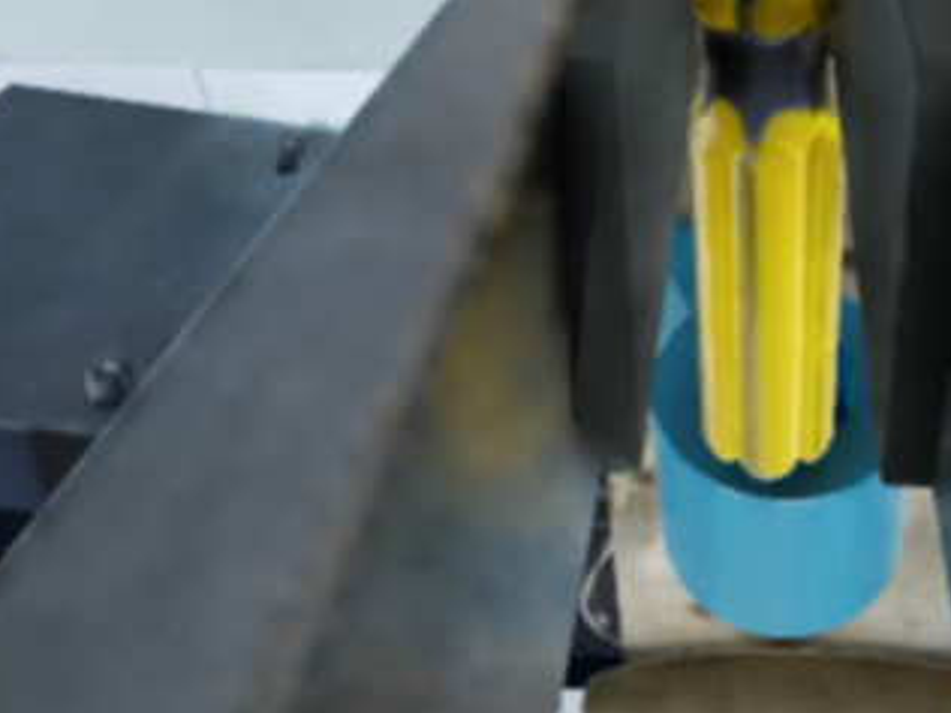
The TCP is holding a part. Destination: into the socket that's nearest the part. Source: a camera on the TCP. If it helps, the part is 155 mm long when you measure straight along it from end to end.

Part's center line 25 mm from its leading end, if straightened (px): [767, 287]
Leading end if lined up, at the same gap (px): [783, 361]
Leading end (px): [767, 429]
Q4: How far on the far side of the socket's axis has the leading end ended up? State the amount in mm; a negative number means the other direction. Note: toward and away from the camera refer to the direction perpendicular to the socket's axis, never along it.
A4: -11.0
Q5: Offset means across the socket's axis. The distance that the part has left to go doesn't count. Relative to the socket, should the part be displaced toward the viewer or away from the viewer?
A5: Away from the viewer
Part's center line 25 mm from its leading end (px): [766, 279]
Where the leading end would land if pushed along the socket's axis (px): [767, 447]
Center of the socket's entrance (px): [783, 379]
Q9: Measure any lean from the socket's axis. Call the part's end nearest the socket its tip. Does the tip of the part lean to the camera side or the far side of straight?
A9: It leans to the camera side, by 3°.
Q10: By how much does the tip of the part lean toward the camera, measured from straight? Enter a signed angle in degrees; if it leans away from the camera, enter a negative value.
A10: 3°
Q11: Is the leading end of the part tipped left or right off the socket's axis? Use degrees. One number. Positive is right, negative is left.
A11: 0
